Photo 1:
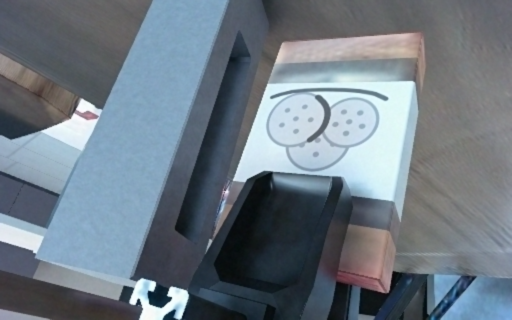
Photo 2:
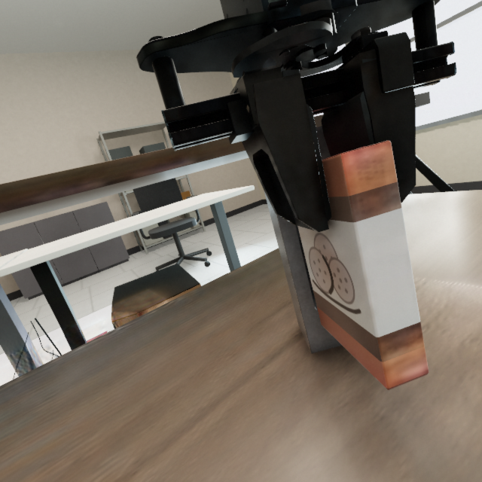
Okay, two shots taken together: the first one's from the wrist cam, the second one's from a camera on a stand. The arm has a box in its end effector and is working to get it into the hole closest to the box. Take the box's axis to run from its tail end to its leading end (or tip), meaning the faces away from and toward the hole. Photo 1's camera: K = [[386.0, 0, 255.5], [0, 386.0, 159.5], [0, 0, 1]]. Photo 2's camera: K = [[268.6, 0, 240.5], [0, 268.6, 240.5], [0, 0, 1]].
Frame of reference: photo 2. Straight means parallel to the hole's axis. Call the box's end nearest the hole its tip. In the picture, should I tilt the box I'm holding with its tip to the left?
No
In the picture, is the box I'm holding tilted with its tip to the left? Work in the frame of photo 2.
Yes
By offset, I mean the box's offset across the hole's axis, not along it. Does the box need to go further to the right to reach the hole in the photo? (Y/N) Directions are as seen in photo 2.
Y
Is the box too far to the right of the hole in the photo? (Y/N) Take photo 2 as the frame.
N
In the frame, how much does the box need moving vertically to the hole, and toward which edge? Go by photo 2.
1 mm, toward the bottom edge
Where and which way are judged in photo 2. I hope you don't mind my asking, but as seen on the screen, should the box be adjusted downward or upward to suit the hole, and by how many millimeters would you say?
Downward, 1 mm
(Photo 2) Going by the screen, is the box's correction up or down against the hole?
The correction is down on the screen.
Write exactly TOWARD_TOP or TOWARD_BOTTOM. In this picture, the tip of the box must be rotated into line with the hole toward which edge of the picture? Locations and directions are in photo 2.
TOWARD_TOP
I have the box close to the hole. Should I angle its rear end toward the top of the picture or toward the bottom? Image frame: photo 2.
Bottom
